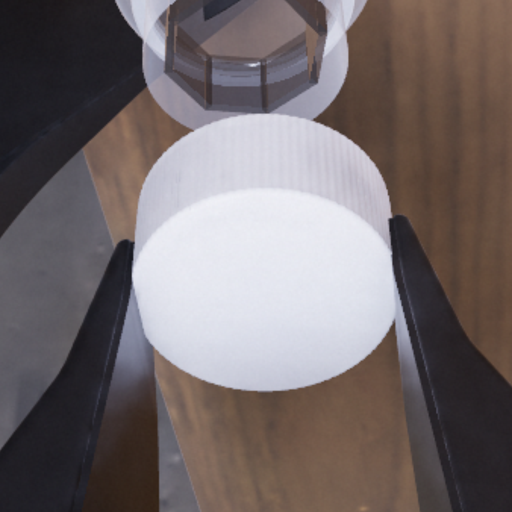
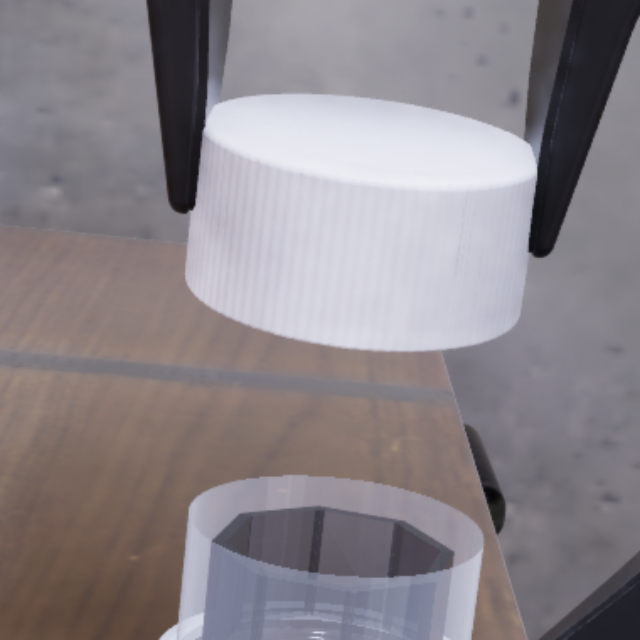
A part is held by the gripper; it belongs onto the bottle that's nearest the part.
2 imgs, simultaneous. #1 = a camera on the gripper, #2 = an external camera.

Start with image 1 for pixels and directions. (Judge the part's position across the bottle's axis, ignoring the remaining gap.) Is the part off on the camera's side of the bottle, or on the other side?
the other side

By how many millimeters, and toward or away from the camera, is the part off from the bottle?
10.3 mm away from the camera.

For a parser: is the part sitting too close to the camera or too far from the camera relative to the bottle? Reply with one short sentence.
It is too far from the camera.

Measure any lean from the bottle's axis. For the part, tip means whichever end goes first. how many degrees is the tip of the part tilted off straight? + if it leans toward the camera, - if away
-7°

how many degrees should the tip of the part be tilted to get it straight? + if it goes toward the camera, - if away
+7°

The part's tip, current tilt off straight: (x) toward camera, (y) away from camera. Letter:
y

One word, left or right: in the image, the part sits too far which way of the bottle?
right
